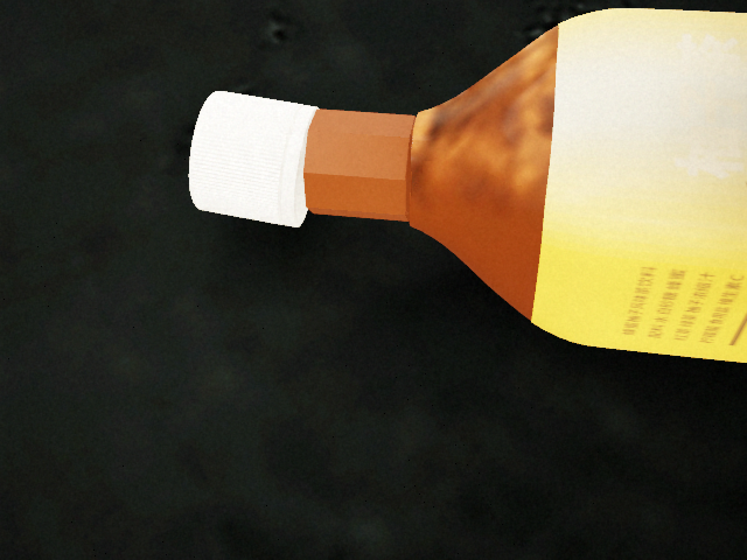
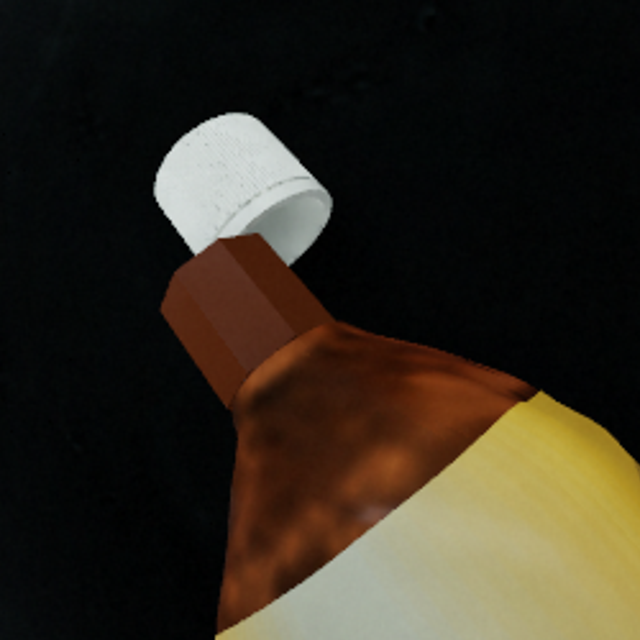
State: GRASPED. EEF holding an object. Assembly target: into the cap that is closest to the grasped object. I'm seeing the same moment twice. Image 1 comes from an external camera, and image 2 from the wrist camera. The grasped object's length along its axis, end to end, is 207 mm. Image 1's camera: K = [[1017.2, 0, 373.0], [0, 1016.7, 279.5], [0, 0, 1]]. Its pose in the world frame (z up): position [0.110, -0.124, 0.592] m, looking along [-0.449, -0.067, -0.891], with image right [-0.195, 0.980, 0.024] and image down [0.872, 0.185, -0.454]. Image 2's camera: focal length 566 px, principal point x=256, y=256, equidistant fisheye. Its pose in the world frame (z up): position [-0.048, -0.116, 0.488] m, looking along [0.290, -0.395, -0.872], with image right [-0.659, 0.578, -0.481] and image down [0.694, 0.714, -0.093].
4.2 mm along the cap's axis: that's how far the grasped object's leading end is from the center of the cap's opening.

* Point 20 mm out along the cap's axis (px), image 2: x=337, y=317
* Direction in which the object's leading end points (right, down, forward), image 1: [-0.99, -0.09, 0.14]
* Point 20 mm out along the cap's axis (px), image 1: x=390, y=182
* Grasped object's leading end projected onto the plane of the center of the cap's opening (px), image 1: x=296, y=158
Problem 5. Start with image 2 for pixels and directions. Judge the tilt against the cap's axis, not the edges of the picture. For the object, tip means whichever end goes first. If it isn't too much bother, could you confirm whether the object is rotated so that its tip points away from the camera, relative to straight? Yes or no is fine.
Yes
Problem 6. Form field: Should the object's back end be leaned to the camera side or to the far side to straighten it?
The back end should be leaned 6° to the far side.
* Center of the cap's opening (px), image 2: x=276, y=242
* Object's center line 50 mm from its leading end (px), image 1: x=542, y=178
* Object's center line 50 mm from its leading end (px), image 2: x=397, y=509
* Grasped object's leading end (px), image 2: x=217, y=281
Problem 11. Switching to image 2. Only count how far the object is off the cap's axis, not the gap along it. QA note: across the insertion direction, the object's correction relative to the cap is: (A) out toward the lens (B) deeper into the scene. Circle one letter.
B
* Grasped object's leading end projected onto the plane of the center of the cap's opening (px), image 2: x=204, y=264
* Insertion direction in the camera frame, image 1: [-0.98, -0.18, 0.08]
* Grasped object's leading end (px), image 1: x=314, y=162
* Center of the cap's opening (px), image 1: x=308, y=167
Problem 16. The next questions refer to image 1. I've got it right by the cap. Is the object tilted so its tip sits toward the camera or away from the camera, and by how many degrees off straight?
Tip away from the camera, 3°
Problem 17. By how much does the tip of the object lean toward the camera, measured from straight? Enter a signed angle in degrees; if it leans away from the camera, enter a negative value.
-3°
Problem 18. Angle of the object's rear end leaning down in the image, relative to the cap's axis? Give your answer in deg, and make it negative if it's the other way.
-5
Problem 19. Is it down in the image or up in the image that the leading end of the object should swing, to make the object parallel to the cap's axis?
Up
